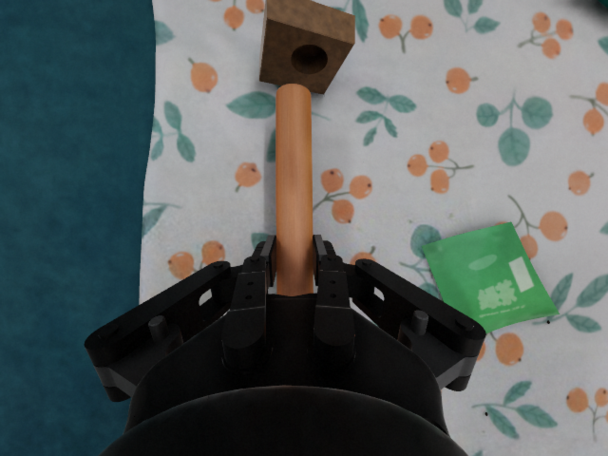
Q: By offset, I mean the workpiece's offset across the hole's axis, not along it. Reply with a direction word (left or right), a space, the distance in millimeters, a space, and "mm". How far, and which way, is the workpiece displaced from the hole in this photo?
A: left 11.7 mm

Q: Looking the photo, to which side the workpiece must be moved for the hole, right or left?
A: Right

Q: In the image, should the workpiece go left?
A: No

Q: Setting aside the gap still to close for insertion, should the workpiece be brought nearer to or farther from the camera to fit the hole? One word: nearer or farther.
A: nearer

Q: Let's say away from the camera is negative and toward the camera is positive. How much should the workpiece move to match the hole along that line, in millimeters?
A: +2.2 mm
